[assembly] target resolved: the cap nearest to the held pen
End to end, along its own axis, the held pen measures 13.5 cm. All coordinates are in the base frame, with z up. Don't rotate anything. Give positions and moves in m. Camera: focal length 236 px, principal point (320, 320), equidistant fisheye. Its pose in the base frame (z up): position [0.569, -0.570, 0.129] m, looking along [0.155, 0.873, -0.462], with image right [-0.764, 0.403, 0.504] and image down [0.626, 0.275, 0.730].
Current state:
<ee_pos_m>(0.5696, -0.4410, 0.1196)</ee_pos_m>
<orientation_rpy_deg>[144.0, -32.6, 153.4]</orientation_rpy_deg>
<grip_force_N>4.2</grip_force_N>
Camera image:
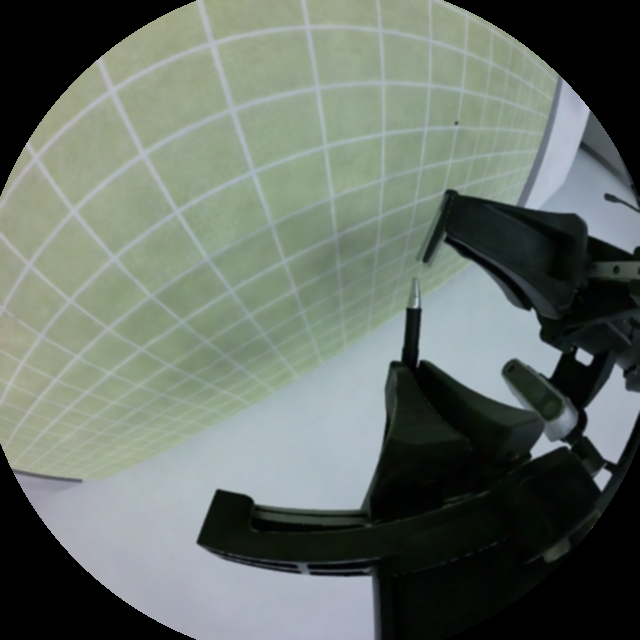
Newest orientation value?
[144.0, -32.6, 153.4]
